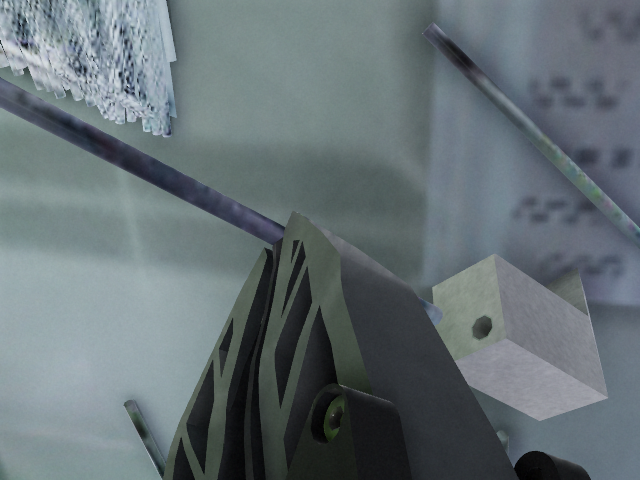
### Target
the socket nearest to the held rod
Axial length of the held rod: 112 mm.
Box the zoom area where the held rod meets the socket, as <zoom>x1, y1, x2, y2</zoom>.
<zoom>420, 290, 520, 390</zoom>
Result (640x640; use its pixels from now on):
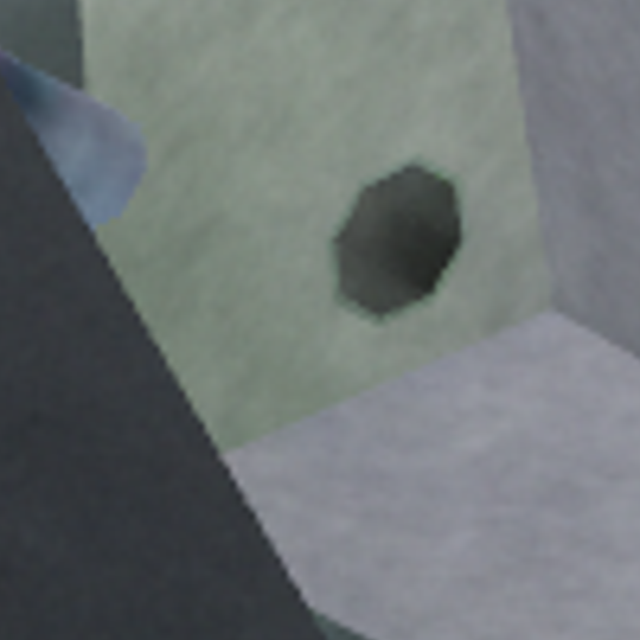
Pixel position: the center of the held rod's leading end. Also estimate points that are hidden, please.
(101, 171)
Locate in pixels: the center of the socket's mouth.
(397, 240)
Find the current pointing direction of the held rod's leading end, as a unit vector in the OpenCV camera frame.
[0.80, 0.42, 0.43]
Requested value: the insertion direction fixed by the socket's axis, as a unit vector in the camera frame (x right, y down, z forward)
[0.76, 0.44, 0.48]
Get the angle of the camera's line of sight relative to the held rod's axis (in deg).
53
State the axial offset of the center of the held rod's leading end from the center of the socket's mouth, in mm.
17
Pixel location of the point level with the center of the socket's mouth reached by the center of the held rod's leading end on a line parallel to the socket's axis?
(392, 335)
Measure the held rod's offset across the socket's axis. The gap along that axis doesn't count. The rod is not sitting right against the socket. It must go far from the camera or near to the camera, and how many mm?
Far from the camera, by 2 mm.
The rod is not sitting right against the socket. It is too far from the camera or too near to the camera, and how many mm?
Too near to the camera, by 2 mm.
